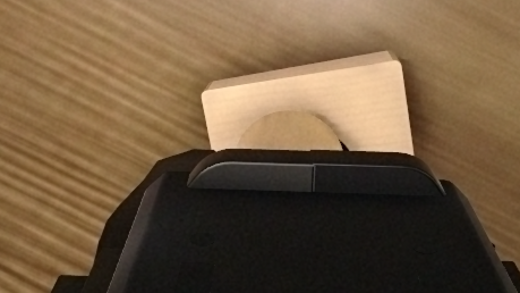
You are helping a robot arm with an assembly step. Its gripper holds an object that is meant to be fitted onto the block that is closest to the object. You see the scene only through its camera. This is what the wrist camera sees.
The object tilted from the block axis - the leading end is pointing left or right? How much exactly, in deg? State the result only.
2 degrees left
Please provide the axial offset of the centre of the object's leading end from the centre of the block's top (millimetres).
4.7
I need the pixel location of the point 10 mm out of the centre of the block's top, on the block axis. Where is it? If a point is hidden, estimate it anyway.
(315, 183)
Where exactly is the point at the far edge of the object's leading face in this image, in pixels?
(287, 215)
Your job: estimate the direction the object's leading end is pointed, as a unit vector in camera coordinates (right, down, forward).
[0.04, -0.18, 0.98]
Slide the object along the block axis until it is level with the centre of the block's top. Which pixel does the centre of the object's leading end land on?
(289, 157)
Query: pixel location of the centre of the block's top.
(314, 168)
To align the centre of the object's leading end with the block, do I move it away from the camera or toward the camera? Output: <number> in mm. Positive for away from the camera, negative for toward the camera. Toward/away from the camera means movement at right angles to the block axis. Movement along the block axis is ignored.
2.4
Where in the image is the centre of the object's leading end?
(288, 163)
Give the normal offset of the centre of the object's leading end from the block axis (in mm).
6.3
